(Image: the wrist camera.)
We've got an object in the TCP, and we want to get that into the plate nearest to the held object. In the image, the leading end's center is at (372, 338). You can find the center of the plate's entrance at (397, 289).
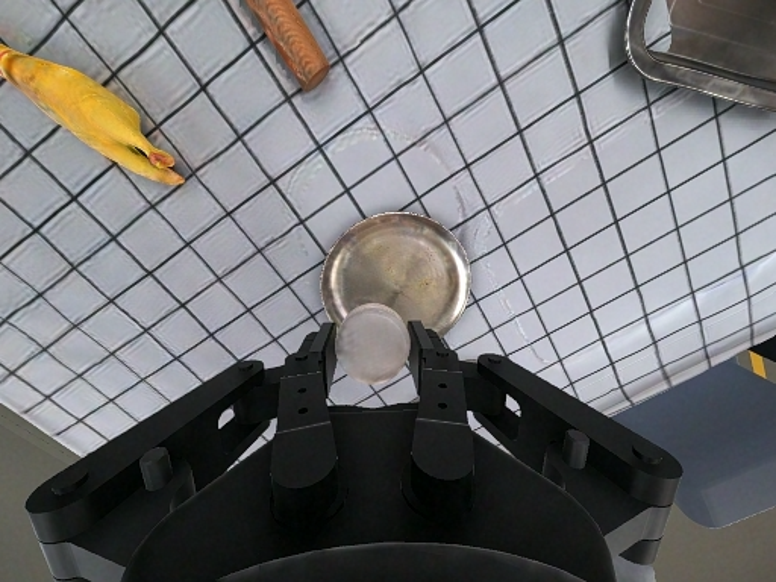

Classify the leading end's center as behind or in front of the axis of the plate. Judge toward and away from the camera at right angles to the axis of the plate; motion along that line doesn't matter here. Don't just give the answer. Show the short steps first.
Leading end at (372, 338), plate at (397, 289)
Gap along the axis ≈ 106.1 mm
Pushed straight in, it lands at (373, 276)
Its miss has a component of 15.5 px toward the viewer
Scale that way ≈ 1.04 px/mm
Offset = 15.5 / 1.04 = 14.9 mm
So: In front
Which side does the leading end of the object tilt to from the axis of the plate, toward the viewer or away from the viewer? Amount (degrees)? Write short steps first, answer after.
Leading end at (372, 338)
20 mm back along its center line: (372, 348)
If it were straight, that would be at (372, 359)
The difference has a component of 9.5 px toward the viewer
At about 1.74 px/mm, that's 9.5 / 1.74 = 5.5 mm
Its back end leans asin(5.5 / 20) = 16° that way, so its leading end points away from the viewer
So: 16° away
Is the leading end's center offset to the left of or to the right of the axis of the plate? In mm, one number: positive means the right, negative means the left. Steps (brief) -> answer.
Leading end at (372, 338), plate at (397, 289)
Gap along the axis ≈ 106.1 mm
Pushed straight in, it lands at (373, 276)
Its miss has a component of 23.1 px to the left
Scale that way ≈ 1.1 px/mm
Offset = 23.1 / 1.1 = 21.0 mm
So: -21.0
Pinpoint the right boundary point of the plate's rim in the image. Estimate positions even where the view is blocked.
(470, 281)
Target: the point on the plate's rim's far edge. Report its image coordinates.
(403, 351)
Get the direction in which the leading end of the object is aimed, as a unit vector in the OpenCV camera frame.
[-0.05, -0.10, 0.99]
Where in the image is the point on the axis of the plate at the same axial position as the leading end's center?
(412, 356)
